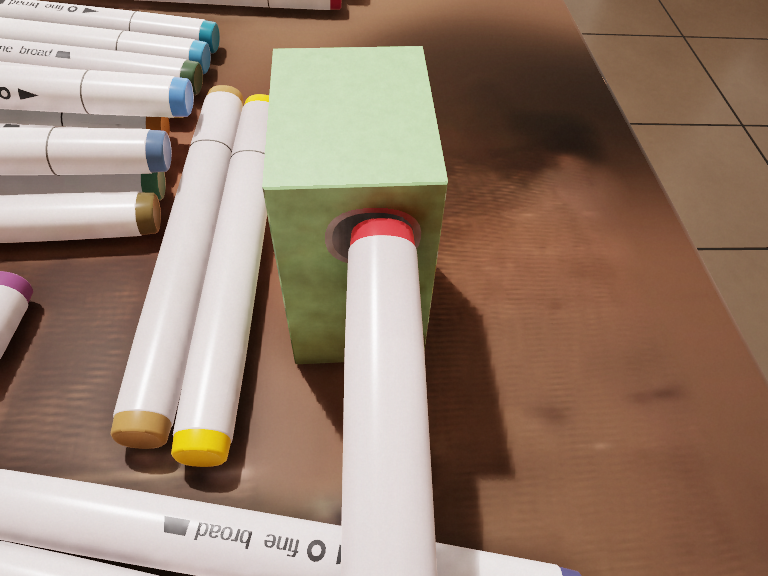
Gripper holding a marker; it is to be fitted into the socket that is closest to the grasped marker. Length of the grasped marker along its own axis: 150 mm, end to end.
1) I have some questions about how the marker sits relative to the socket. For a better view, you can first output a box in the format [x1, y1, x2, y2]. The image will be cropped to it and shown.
[190, 90, 560, 460]
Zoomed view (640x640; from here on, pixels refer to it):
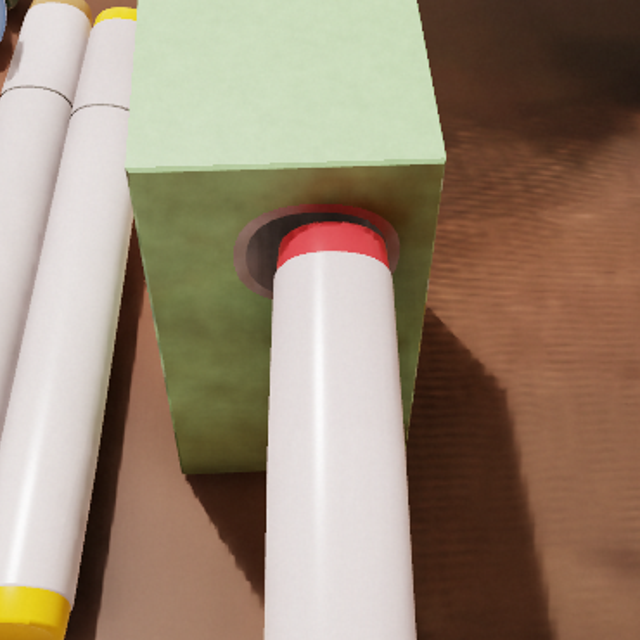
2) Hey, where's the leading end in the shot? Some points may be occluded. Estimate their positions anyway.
(332, 248)
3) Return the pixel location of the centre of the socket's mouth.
(316, 256)
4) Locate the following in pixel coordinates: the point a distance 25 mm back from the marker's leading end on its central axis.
(335, 414)
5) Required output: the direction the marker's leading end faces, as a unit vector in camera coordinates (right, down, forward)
[-0.02, -0.85, 0.53]
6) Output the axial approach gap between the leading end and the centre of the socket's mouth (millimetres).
1.8
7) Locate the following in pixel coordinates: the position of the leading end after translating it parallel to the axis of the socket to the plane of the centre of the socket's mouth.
(331, 238)
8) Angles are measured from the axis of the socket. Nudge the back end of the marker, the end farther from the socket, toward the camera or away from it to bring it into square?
Toward the camera
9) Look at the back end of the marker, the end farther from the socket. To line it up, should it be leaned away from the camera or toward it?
Toward it
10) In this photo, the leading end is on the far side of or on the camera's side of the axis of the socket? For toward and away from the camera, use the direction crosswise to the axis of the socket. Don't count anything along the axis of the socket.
camera's side
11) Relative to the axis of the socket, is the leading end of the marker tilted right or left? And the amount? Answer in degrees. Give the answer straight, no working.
3° right
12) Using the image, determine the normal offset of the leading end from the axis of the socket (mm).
4.0
